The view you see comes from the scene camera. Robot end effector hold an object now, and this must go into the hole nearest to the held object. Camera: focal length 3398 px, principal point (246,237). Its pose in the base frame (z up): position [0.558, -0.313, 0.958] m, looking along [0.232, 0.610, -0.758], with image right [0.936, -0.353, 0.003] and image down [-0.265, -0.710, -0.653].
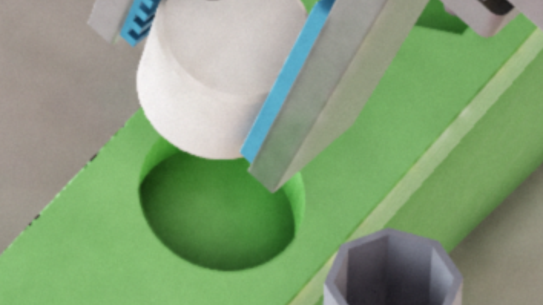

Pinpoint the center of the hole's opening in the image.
(222,193)
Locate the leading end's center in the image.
(213,89)
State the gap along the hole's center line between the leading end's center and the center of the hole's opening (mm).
32 mm
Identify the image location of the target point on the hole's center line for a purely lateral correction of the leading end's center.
(242,120)
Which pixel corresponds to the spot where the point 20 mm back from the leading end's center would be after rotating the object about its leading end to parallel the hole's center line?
(226,39)
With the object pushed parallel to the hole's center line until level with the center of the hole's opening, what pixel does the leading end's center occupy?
(193,163)
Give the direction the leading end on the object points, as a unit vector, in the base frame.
[-0.06, 0.33, -0.94]
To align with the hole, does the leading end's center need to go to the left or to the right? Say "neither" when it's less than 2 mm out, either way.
right
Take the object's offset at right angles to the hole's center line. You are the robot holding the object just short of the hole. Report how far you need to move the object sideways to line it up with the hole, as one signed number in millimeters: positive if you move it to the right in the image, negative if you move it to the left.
+6 mm
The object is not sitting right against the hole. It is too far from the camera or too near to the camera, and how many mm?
Too far from the camera, by 4 mm.
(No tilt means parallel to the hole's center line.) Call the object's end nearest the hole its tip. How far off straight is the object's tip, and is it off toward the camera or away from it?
2°, toward the camera
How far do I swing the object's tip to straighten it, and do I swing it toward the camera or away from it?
2°, away from the camera
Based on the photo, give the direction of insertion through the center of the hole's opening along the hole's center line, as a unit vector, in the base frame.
[0.00, 0.33, -0.94]
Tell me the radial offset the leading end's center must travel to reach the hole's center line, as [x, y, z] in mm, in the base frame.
[3.0, -6.7, -2.3]
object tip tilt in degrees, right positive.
-3
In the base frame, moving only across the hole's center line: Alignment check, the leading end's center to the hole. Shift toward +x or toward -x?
+x
